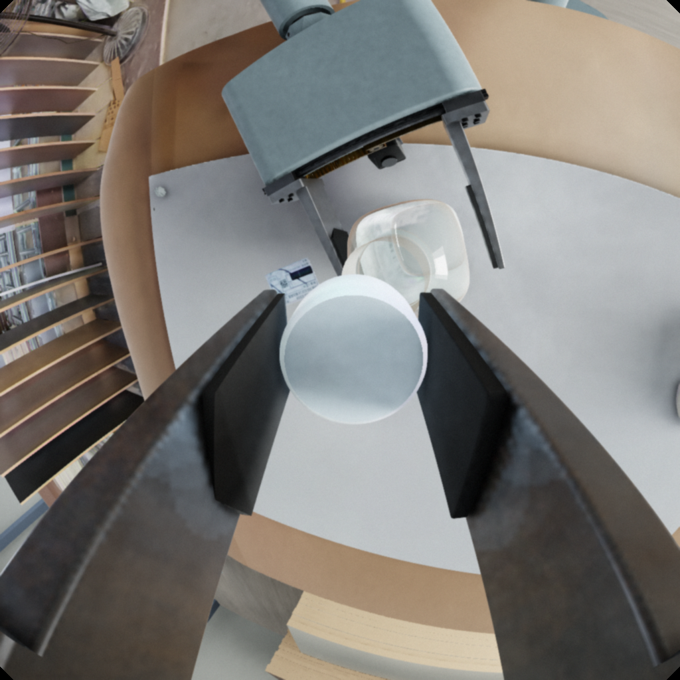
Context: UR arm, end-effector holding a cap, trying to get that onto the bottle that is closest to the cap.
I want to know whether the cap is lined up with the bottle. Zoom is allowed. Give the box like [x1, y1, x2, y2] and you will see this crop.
[230, 210, 510, 490]
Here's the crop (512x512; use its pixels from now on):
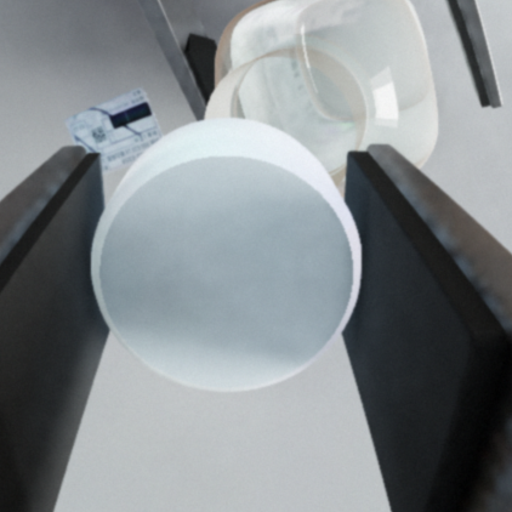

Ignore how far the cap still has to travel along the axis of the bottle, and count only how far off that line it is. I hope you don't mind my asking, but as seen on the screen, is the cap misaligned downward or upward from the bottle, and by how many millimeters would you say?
Downward, 9 mm

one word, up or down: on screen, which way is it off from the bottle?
down
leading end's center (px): (227, 230)
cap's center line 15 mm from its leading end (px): (226, 265)
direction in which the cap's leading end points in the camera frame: [0.05, -0.35, 0.94]
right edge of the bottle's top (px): (356, 143)
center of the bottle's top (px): (278, 134)

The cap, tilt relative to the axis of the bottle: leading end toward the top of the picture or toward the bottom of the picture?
down

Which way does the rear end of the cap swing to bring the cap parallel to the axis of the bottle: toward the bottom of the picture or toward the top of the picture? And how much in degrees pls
4 deg down
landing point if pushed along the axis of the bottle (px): (274, 173)

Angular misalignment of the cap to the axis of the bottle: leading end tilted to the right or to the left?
left
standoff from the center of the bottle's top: 32 mm
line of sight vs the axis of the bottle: 19 deg
